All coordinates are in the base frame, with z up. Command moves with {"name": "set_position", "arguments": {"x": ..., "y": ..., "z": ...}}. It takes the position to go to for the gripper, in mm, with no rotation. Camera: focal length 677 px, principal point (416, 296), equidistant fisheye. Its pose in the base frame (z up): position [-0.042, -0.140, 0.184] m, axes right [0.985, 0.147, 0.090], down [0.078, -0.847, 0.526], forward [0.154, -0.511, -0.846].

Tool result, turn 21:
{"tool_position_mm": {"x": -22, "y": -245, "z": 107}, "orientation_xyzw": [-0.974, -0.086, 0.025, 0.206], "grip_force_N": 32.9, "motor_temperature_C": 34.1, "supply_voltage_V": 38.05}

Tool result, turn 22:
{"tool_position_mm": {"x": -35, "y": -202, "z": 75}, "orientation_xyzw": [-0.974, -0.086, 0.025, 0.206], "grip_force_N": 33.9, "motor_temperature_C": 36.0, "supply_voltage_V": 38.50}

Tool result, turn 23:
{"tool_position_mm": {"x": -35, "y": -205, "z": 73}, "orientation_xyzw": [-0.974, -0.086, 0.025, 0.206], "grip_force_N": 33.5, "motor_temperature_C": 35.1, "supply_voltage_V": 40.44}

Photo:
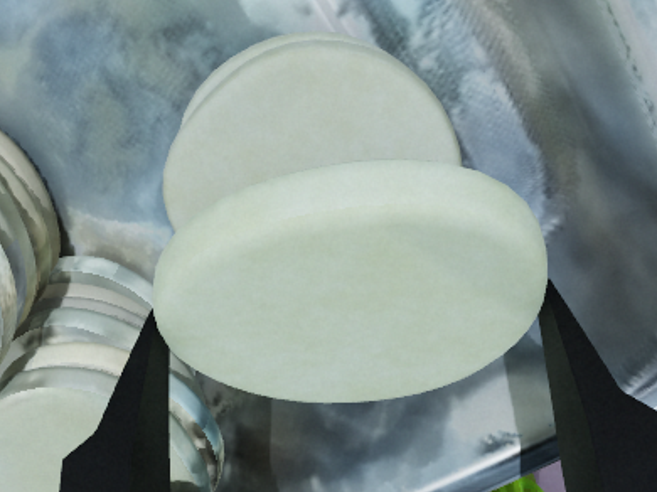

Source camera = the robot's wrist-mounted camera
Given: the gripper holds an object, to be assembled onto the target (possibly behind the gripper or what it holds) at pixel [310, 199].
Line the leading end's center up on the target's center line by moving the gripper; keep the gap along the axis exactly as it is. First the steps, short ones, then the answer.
Now at {"x": -35, "y": -205, "z": 73}
Move by {"x": -10, "y": -1, "z": 0}
x: -35 - 10 = -45
y: -205 - 1 = -206
z: 73 + 0 = 73
Answer: {"name": "set_position", "arguments": {"x": -45, "y": -206, "z": 73}}
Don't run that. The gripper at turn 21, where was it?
{"x": -22, "y": -245, "z": 107}
